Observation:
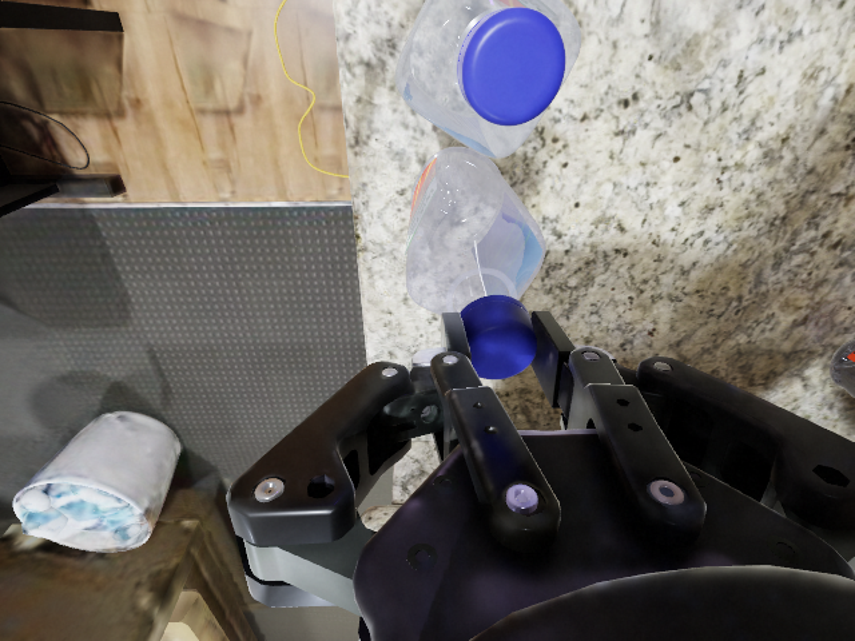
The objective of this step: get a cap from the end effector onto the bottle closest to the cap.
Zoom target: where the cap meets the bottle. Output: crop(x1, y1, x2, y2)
crop(430, 230, 570, 370)
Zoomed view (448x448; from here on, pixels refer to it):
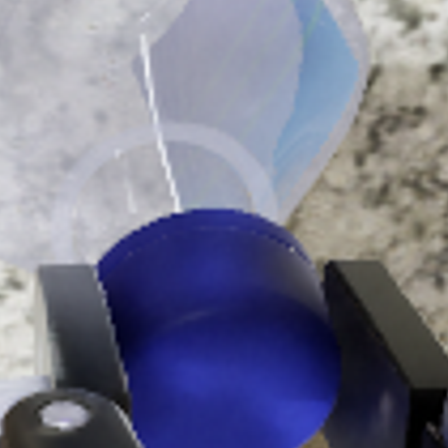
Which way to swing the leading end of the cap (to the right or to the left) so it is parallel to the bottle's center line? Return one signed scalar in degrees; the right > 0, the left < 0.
-1
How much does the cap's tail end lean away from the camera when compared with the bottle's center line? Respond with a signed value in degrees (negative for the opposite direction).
+5
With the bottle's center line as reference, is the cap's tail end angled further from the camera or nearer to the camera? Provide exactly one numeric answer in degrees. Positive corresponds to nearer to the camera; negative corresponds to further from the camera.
-5
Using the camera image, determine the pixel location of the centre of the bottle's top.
(176, 282)
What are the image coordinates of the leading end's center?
(198, 304)
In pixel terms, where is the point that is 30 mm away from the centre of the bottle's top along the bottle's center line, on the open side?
(211, 427)
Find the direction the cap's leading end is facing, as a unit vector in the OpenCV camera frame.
[-0.03, -0.63, 0.78]
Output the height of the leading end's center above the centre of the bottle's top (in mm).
6.1
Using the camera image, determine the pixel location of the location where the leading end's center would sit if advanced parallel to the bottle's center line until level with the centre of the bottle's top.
(191, 278)
